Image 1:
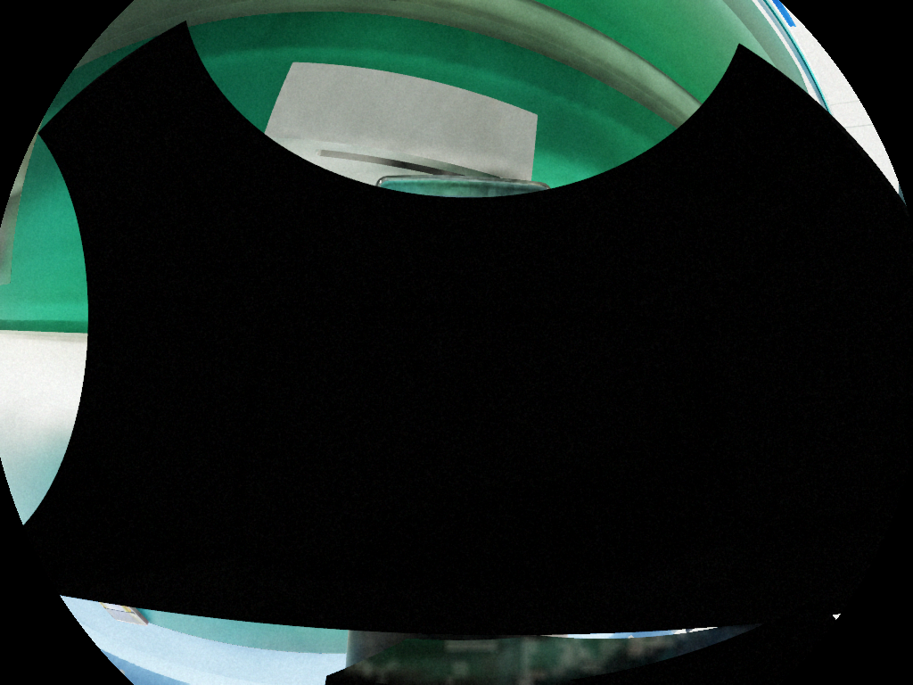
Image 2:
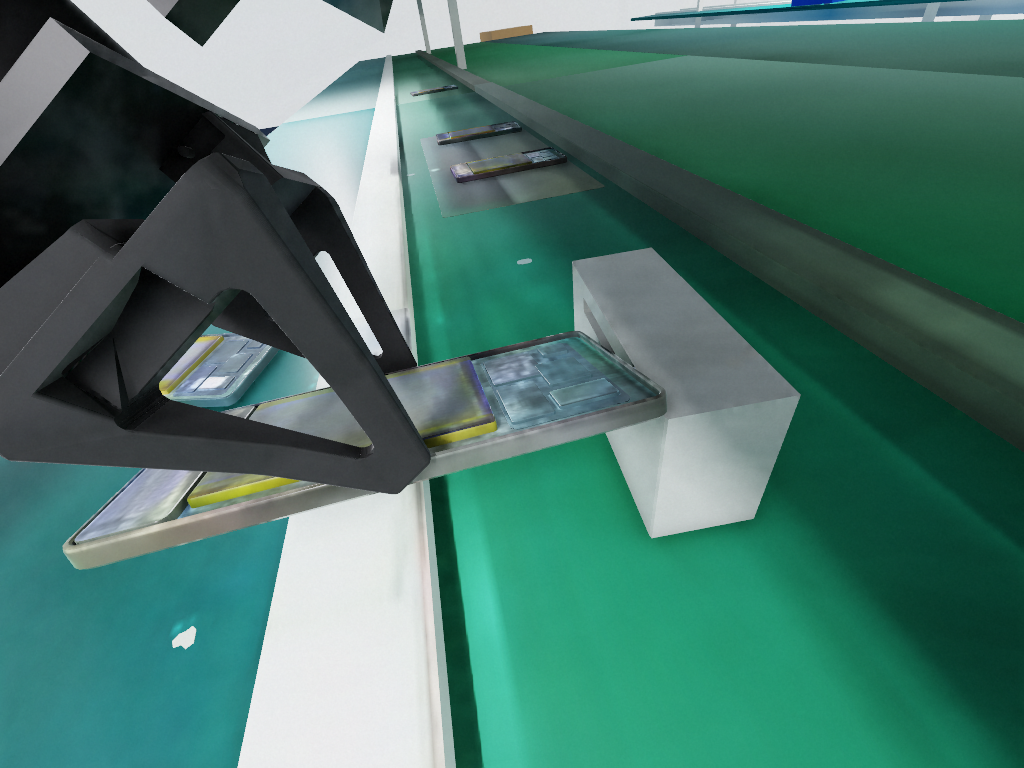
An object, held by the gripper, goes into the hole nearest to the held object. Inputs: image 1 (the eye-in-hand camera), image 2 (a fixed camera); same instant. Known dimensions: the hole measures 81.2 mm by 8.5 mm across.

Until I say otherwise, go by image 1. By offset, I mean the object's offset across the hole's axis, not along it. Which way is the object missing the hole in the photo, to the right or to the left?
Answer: It's missing it to the right.
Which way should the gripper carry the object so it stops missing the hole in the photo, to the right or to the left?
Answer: It should carry it to the left.
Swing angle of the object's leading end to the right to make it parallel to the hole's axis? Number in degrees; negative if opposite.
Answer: 7
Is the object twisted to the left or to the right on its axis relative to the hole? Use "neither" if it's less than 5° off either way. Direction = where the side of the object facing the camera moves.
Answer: left
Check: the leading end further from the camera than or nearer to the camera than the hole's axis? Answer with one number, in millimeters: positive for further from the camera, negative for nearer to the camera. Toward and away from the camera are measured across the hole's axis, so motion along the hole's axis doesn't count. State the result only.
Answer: -9.0
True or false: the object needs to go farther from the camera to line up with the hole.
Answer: True
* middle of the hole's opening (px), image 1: (398, 164)
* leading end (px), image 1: (464, 177)
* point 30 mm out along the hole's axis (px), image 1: (387, 222)
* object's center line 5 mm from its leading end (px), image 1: (464, 187)
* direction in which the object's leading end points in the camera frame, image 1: [0.04, -0.99, -0.13]
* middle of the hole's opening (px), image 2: (606, 347)
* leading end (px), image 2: (617, 363)
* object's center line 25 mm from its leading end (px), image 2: (554, 378)
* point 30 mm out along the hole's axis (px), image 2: (541, 358)
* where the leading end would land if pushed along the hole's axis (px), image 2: (631, 361)
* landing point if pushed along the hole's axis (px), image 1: (466, 167)
